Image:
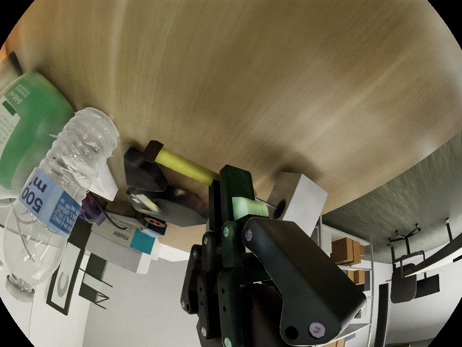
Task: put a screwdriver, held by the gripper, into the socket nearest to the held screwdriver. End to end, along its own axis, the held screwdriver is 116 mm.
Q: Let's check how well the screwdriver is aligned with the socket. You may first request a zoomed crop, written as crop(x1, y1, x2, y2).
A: crop(210, 150, 310, 250)
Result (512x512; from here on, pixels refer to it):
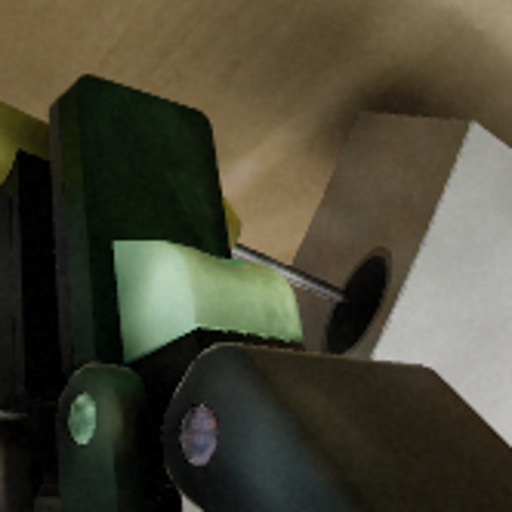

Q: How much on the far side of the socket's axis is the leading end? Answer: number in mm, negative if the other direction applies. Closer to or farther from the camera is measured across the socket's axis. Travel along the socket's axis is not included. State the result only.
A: 2.6

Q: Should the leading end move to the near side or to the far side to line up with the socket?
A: near side

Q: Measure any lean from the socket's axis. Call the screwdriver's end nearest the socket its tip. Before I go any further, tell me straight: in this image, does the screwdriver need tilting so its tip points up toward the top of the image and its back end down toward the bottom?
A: No

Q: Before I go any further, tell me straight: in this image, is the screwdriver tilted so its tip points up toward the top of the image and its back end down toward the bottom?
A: Yes

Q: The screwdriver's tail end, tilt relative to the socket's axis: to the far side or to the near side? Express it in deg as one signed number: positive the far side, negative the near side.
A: -3

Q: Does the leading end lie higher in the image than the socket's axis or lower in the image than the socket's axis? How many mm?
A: 0.2 mm higher
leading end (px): [348, 299]
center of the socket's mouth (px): [356, 305]
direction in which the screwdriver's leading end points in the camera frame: [0.82, 0.41, 0.41]
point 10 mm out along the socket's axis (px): [315, 284]

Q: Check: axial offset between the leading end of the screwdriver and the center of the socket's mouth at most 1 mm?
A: yes
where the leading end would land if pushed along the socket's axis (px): [348, 300]
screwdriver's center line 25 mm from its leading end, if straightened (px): [239, 244]
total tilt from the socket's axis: 3°
